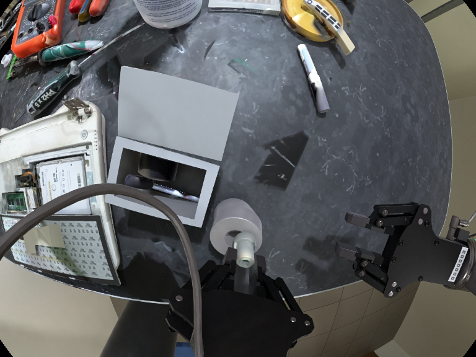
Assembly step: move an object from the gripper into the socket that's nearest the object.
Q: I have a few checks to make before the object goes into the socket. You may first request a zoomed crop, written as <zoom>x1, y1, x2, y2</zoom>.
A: <zoom>230, 190, 330, 290</zoom>
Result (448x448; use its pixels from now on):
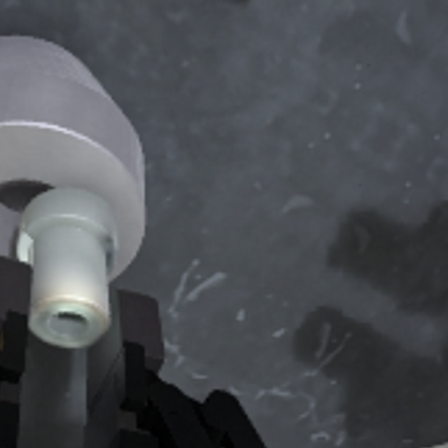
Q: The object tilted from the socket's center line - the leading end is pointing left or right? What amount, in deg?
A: Right, 0.7°
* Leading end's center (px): x=69, y=225
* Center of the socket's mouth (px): x=25, y=221
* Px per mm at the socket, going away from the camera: 3.7
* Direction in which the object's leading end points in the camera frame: [0.10, -0.38, 0.92]
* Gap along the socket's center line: 0.3 mm
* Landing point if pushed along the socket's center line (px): x=69, y=224
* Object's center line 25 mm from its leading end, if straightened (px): x=62, y=309
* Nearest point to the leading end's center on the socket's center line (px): x=25, y=222
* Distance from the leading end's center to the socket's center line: 9.1 mm
